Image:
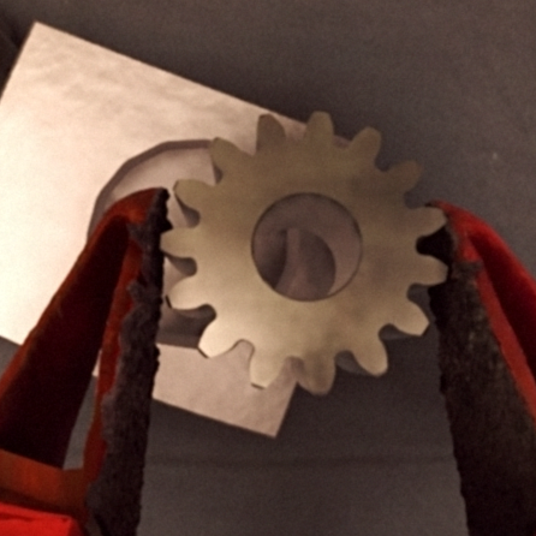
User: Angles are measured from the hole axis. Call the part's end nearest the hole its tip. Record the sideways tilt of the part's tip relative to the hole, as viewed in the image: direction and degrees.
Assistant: Right, 5°
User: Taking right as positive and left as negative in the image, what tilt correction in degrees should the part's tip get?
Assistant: -5°
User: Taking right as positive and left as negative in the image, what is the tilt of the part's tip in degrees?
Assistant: 5°
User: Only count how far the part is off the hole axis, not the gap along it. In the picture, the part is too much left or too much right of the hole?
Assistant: Too much right
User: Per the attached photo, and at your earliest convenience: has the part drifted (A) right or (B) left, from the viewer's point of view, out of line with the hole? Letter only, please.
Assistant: A
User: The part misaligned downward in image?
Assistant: Yes
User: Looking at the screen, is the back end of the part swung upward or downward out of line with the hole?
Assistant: upward
